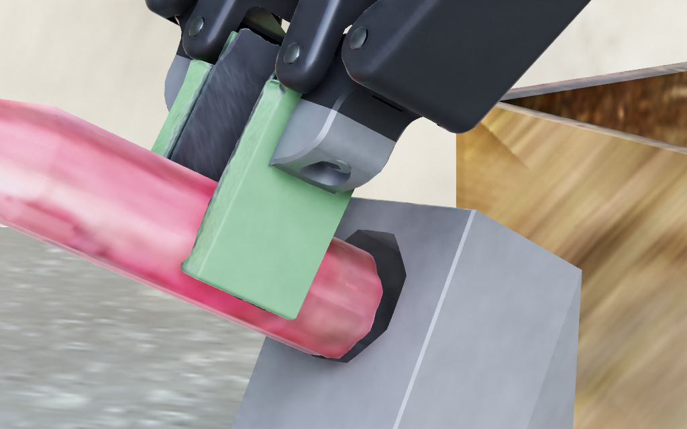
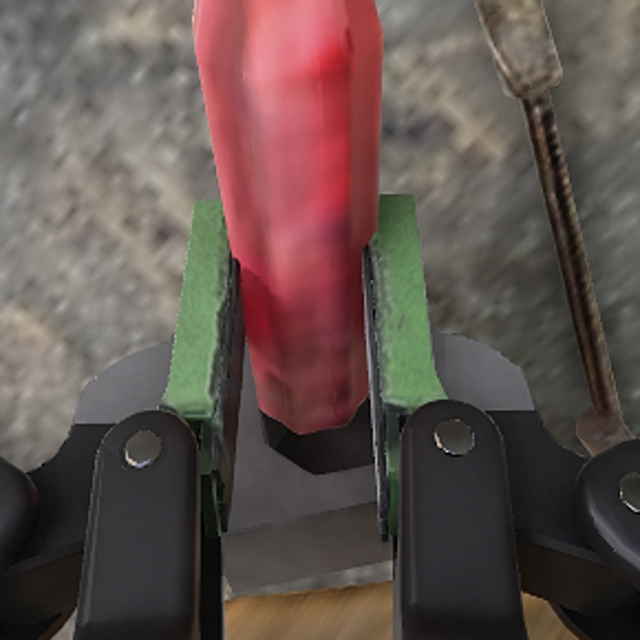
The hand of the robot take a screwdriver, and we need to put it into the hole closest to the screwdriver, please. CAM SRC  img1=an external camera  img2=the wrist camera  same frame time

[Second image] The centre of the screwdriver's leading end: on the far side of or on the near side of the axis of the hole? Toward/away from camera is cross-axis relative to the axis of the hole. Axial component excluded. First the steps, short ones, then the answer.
The second image: leading end at (313, 386), hole at (330, 402)
The first image: leading end at (348, 307), hole at (352, 295)
Let g be the gap along the axis, d the offset away from the second image's camera, and s the offset to the right in the second image
s ≈ -3.0 mm
In the second image it looks 3.5 mm out along the axis: 0.48 g + 0.88 d + 0.02 s = 3.5
In the first image it looks -0.4 mm out along the axis: 0.79 g - 0.06 d + 0.61 s = -0.4
Solving: g = 2.0 mm, d = 2.9 mm
Final answer: Far side
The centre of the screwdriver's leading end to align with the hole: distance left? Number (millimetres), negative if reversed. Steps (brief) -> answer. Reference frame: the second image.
Leading end at (313, 386), hole at (330, 402)
Gap along the axis ≈ 2.0 mm
Pushed straight in, it lands at (313, 391)
Its miss has a component of 14.8 px left
Scale that way ≈ 4.96 px/mm
Offset = 14.8 / 4.96 = 3.0 mm
Final answer: -3.0
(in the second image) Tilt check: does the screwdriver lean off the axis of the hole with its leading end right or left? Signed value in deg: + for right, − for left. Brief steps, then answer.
Leading end at (313, 386)
50 mm back along its center line: (296, 206)
If it were straight, that would be at (292, 216)
The difference has a component of 4.8 px right
At about 6.6 px/mm, that's 4.8 / 6.6 = 0.7 mm
Its rear end leans asin(0.7 / 50) = 1° that way, so its leading end points left
Final answer: -1
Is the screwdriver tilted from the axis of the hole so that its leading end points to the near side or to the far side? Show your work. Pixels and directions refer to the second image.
Leading end at (313, 386)
50 mm back along its center line: (296, 206)
If it were straight, that would be at (292, 216)
The difference has a component of 9.7 px to the far side
At about 4.76 px/mm, that's 9.7 / 4.76 = 2.0 mm
Its rear end leans asin(2.0 / 50) = 2° that way, so its leading end points to the near side
Final answer: Near side
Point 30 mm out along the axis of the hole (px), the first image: (244, 239)
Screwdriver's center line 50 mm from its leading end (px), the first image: (154, 222)
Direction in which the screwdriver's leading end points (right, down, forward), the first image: [0.73, 0.35, 0.59]
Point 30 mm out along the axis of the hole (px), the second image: (322, 315)
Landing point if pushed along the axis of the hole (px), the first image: (355, 311)
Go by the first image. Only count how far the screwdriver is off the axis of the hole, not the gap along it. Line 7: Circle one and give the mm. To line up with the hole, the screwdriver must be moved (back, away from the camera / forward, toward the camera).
Back, away from the camera, 3.2 mm
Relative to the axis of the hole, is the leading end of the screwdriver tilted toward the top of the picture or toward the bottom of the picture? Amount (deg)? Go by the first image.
Up, 2 degrees
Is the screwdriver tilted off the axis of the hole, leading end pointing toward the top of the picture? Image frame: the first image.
Yes
